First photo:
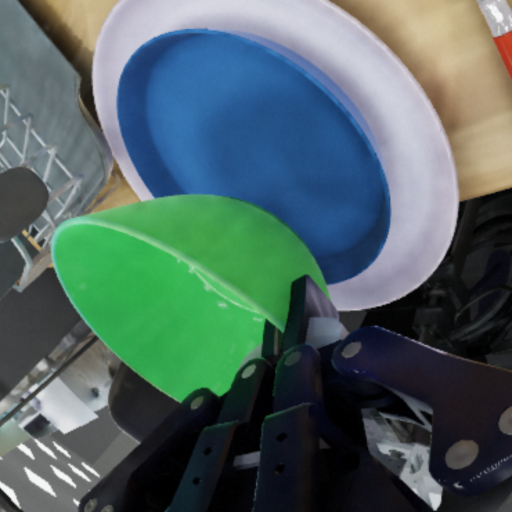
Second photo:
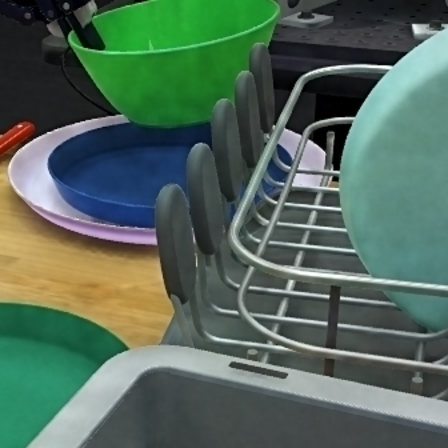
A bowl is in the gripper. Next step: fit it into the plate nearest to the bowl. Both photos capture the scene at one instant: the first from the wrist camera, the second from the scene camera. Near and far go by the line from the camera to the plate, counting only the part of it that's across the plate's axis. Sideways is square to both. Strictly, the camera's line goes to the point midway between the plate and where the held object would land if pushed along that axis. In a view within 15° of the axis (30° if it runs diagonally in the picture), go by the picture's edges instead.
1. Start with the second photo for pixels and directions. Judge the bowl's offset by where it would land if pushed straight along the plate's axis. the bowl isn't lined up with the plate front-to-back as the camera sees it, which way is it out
back, away from the camera
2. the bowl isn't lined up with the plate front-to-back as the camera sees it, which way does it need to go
forward, toward the camera
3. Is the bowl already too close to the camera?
No
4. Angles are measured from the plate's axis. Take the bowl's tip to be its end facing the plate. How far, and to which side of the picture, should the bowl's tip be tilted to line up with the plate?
7° to the left
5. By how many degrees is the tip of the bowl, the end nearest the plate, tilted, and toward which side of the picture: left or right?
7° to the right
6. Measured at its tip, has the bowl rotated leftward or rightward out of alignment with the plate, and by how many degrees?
Rightward, 7°
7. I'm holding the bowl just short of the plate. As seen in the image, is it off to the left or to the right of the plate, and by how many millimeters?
To the right, 9.6 mm
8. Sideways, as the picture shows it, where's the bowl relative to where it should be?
Too far right
